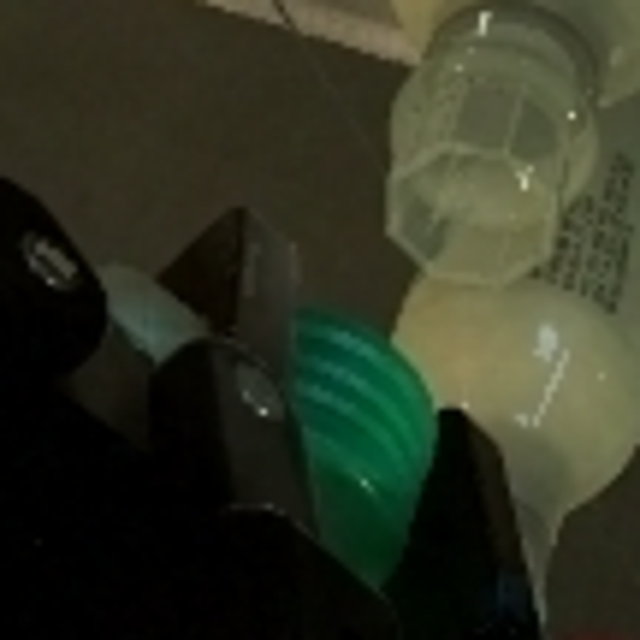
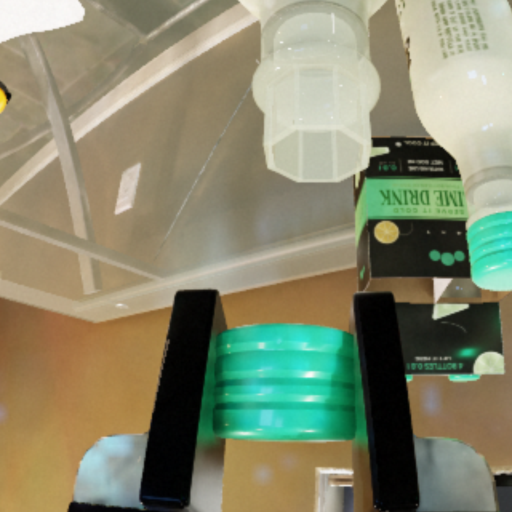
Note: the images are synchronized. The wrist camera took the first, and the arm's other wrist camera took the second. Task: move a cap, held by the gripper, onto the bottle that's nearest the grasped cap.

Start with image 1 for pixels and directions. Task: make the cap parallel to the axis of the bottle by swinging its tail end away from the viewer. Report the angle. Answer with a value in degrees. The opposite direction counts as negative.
0
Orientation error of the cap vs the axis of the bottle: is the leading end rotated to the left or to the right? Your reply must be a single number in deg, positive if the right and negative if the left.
0
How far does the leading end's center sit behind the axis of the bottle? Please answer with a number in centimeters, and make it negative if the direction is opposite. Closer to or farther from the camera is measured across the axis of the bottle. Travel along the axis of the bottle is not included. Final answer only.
+0.49
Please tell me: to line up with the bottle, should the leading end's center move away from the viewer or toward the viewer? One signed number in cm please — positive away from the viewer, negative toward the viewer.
-0.49
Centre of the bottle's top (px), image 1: (470, 216)
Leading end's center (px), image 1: (310, 403)
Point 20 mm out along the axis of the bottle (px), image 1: (437, 325)
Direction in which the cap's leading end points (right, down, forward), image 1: [0.26, -0.62, 0.74]
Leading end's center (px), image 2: (286, 339)
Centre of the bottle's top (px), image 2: (317, 155)
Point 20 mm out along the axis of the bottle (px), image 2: (318, 257)
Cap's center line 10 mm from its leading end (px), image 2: (285, 395)
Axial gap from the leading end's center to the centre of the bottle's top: 3.17 cm
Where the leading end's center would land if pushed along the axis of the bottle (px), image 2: (289, 181)
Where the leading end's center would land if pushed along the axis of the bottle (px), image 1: (379, 222)
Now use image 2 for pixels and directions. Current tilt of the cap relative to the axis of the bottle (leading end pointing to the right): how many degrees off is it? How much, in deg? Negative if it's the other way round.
0
